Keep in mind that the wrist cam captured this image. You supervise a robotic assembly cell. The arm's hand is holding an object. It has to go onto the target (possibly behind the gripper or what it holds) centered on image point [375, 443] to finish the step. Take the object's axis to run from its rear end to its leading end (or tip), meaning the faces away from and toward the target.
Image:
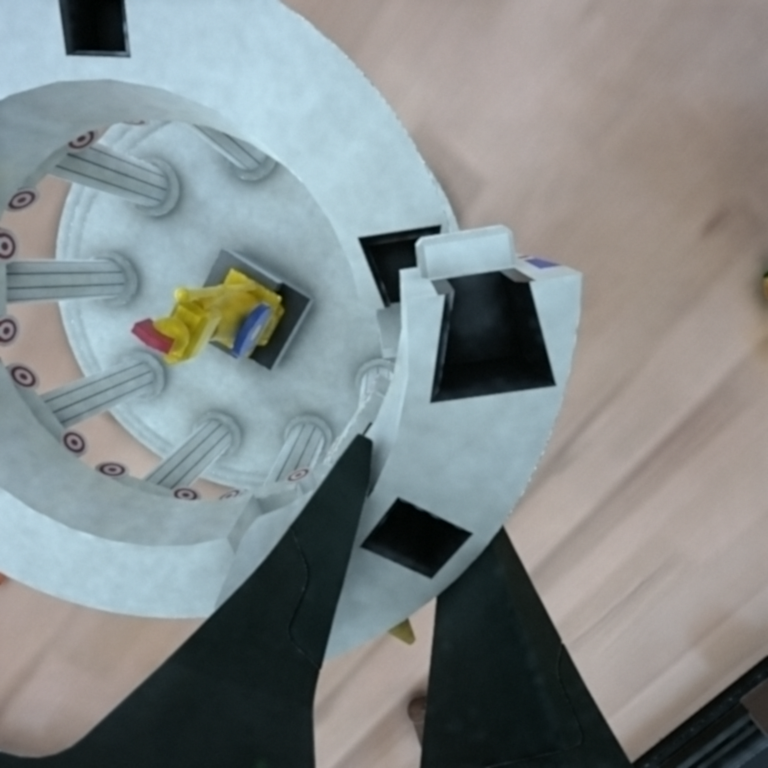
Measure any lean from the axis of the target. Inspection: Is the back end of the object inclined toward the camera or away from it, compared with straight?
The back end is inclined 10° away from the camera.

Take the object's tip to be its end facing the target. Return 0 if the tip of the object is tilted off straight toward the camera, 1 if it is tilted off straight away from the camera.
0

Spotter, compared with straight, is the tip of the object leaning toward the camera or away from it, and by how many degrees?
Toward the camera, 10°

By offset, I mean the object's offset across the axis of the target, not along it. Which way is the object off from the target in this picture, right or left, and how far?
Right, 3 mm

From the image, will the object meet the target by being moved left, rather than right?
Yes

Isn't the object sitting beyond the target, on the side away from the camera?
No

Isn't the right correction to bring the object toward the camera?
No

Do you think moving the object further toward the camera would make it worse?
Yes
